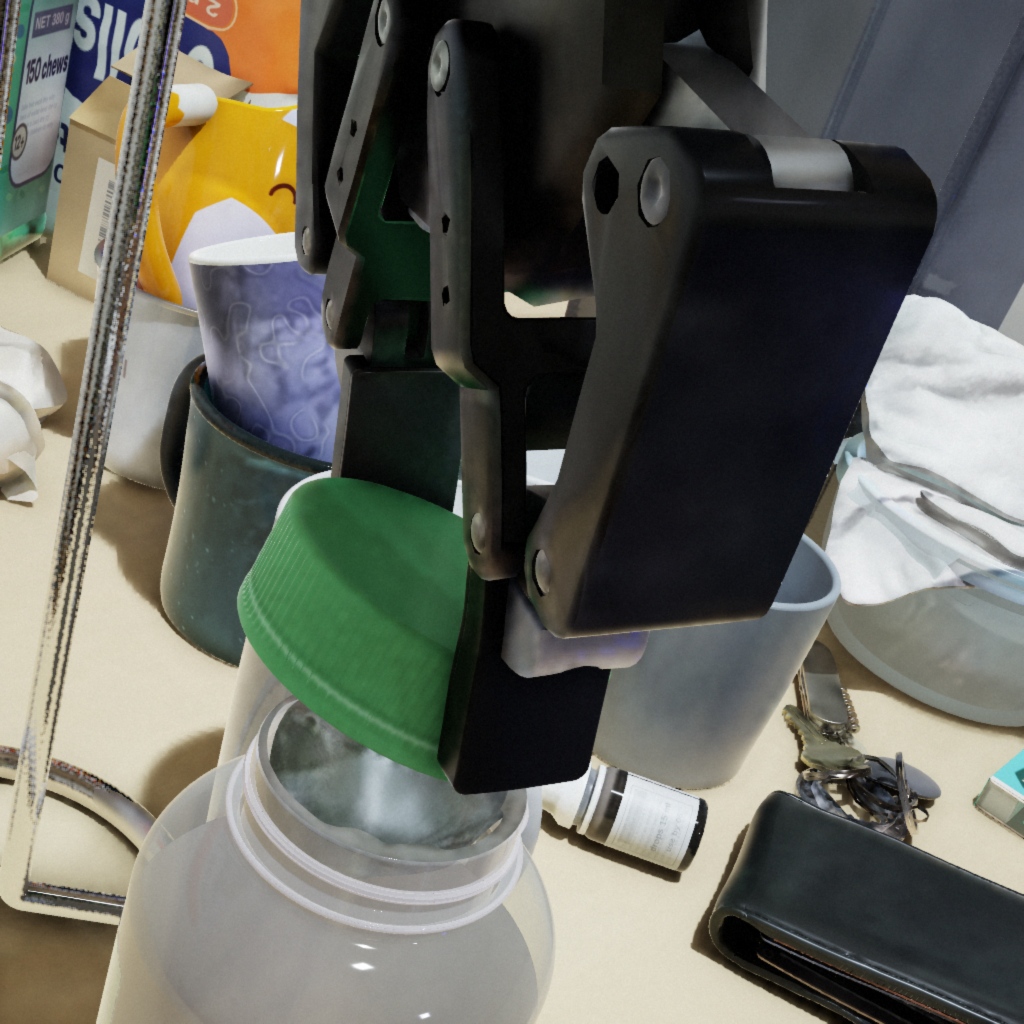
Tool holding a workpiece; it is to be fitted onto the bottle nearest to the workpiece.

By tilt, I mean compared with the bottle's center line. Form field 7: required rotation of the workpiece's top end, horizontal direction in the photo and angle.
Left, 12.0°
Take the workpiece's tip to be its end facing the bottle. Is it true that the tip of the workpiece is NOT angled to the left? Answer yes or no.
no
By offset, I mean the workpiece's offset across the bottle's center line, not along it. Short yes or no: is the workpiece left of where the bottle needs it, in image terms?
Yes
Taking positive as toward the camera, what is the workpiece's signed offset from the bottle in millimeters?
+7 mm
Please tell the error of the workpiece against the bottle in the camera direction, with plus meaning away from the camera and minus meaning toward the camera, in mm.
-7 mm
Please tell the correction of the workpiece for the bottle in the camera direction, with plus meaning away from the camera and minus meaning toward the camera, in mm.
+7 mm
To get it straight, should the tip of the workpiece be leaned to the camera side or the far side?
Lean it 8.1° to the far side.
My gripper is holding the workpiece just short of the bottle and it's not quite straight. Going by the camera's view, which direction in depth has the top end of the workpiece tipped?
Away from the camera
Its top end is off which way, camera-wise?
Away from the camera.
